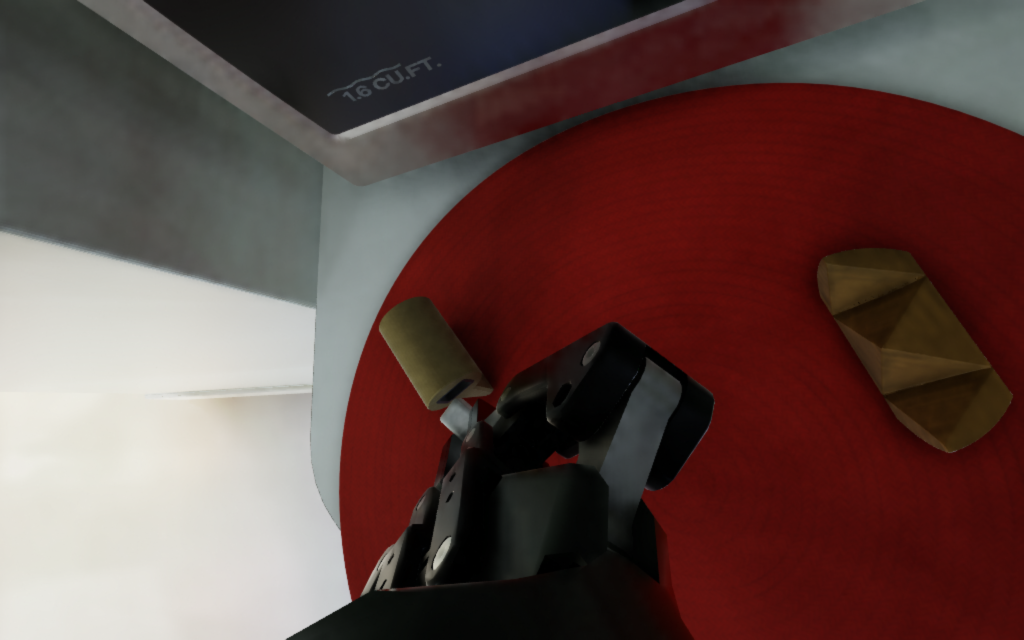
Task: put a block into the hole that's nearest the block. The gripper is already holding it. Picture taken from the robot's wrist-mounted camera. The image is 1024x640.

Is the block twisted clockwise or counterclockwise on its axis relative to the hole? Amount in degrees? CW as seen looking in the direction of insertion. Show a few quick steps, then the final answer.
Across its leading end, its midline runs from (441, 419) to (458, 396)
Matched to the hole, that would run from (441, 419) to (457, 396)
So it's rolled about 2° clockwise
Answer: Clockwise, 2°

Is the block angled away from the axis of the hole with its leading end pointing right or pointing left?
Left

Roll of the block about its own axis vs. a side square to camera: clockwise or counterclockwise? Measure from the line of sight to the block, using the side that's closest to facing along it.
Counterclockwise

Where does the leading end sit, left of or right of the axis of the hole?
Left

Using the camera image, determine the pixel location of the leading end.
(449, 408)

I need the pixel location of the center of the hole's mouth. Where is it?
(455, 391)

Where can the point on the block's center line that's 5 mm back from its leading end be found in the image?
(458, 415)

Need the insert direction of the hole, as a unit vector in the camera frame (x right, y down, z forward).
[-0.57, -0.74, 0.35]

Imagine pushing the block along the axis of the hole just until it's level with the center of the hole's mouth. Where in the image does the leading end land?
(444, 399)
